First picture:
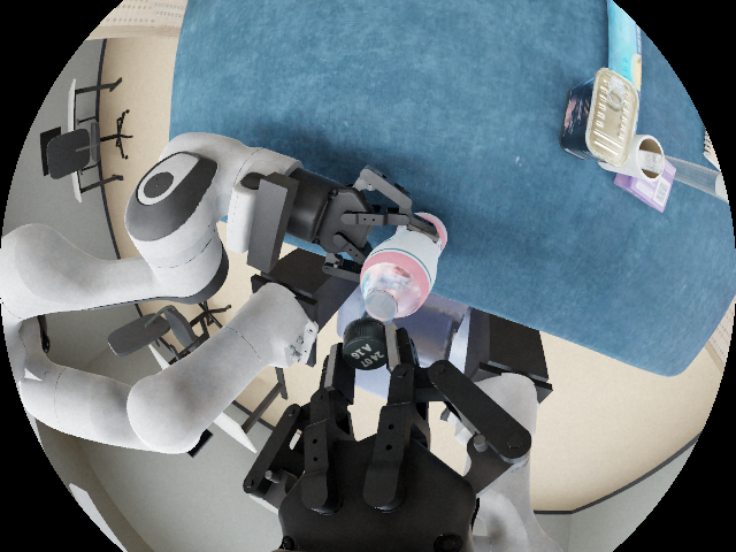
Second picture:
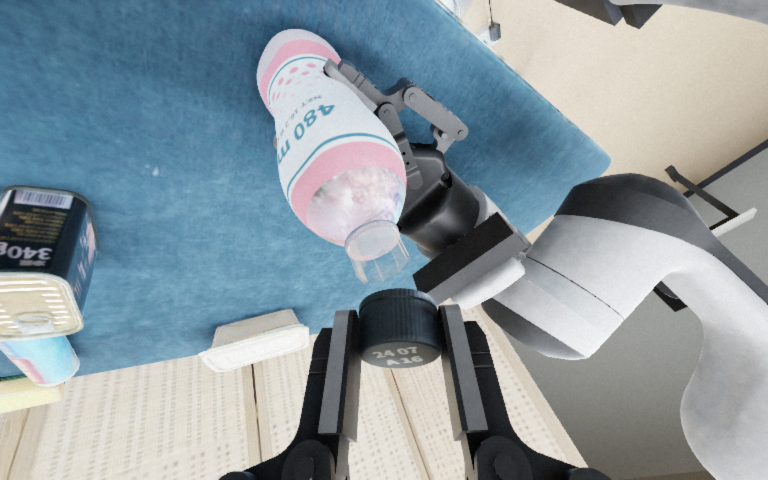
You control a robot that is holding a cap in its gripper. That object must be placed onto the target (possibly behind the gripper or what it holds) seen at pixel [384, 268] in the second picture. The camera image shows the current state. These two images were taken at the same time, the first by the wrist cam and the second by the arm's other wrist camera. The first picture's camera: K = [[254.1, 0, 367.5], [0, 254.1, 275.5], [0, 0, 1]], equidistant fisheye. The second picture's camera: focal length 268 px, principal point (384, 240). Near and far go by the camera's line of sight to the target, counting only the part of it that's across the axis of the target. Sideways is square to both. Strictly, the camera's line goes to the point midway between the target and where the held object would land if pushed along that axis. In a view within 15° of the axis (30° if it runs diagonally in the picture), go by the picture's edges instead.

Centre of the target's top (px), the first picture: (373, 317)
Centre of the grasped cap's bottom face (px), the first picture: (366, 335)
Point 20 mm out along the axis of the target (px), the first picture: (363, 334)
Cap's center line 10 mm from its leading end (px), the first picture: (366, 345)
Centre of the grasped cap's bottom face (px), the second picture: (397, 308)
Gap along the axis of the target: 19.4 mm
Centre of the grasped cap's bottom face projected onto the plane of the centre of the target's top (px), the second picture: (380, 268)
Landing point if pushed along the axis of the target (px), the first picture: (376, 318)
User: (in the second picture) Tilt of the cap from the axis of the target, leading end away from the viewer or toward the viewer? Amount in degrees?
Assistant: 12 deg away
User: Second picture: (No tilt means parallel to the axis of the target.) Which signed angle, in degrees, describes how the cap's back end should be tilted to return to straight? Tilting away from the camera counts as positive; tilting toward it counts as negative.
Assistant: +12°
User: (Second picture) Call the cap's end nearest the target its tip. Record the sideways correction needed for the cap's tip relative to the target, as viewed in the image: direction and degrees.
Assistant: Left, 19°
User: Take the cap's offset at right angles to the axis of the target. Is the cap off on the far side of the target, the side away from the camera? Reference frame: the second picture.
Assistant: No
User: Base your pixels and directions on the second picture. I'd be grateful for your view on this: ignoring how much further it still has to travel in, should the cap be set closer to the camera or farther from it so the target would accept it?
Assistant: farther
